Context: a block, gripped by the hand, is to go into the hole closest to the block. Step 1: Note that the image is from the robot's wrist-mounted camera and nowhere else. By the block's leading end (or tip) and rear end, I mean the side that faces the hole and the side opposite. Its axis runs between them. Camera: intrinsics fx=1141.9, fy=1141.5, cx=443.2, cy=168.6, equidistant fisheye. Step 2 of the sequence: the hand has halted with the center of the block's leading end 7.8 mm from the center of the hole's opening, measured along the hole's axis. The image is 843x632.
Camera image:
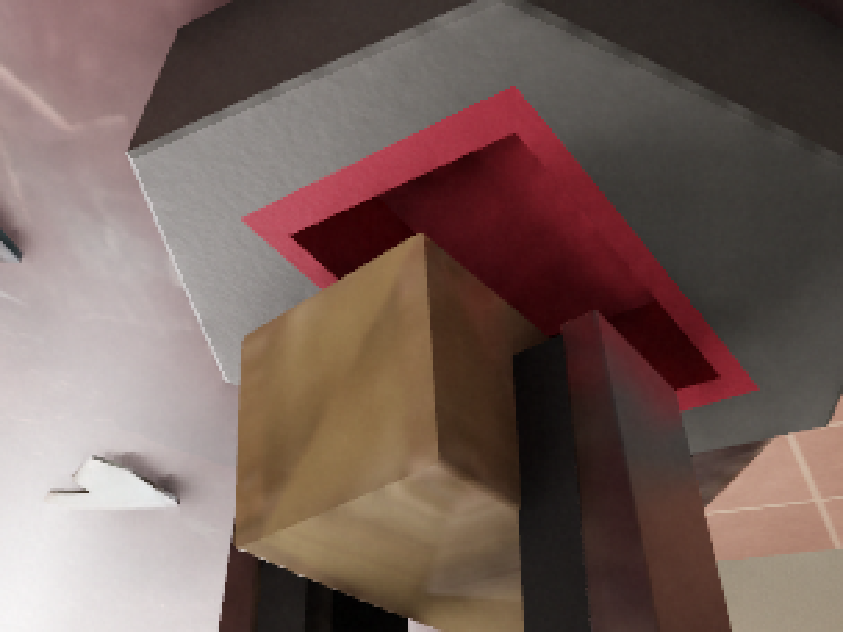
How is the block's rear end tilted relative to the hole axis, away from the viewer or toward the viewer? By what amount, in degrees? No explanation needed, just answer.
toward, 1°

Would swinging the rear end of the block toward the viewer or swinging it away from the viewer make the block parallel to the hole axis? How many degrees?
away, 1°

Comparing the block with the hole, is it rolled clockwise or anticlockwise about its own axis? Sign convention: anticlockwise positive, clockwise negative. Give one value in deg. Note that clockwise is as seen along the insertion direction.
0

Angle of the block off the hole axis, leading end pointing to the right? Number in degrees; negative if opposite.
-11

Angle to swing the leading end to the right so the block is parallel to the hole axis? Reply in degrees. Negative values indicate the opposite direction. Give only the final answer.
11

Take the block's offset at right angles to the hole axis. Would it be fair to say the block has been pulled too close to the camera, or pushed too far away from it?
pushed

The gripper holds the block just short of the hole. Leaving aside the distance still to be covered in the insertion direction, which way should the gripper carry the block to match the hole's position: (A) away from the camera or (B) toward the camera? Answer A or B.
B

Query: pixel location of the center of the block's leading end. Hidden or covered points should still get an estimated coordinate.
(448, 372)

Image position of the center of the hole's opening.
(516, 312)

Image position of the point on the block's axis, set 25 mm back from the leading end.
(461, 549)

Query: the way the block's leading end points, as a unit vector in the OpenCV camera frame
[-0.06, -0.75, 0.66]

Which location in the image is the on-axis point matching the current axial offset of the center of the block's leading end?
(510, 362)

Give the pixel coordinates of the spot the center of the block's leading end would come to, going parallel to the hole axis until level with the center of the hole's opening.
(455, 323)
